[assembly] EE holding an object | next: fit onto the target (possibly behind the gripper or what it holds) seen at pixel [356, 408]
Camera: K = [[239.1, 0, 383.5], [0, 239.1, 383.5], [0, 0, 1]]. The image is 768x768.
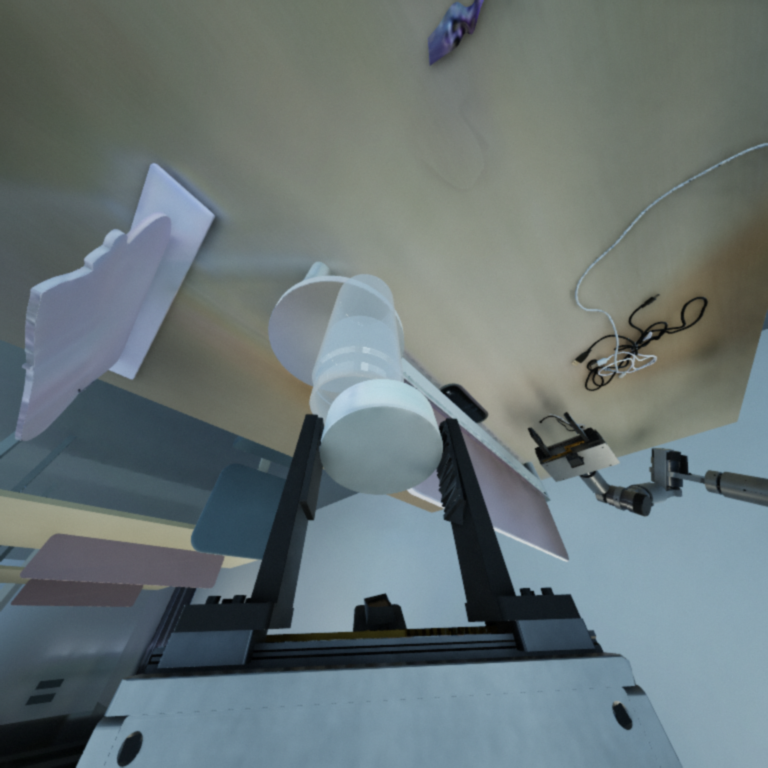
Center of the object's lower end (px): [380, 425]
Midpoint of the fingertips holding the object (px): [381, 431]
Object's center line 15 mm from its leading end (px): [381, 441]
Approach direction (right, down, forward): [-0.02, -0.71, 0.71]
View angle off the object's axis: 40°
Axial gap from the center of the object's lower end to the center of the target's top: 17.2 mm
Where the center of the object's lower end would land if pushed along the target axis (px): [380, 405]
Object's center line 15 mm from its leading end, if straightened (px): [381, 445]

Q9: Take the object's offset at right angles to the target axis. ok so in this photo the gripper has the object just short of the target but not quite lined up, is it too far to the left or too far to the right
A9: too far to the right

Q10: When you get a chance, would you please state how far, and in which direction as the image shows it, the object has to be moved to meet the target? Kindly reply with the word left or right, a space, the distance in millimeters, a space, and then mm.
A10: left 16.9 mm

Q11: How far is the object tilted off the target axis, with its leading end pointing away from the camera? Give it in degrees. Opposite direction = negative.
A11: 15

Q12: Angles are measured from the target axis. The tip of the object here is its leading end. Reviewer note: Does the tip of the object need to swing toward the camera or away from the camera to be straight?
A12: The tip needs to swing 15° toward the camera.

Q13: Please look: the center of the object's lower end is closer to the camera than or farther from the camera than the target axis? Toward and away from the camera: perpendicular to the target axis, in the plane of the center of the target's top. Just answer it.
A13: Closer

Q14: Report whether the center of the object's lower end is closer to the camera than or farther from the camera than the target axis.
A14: Closer
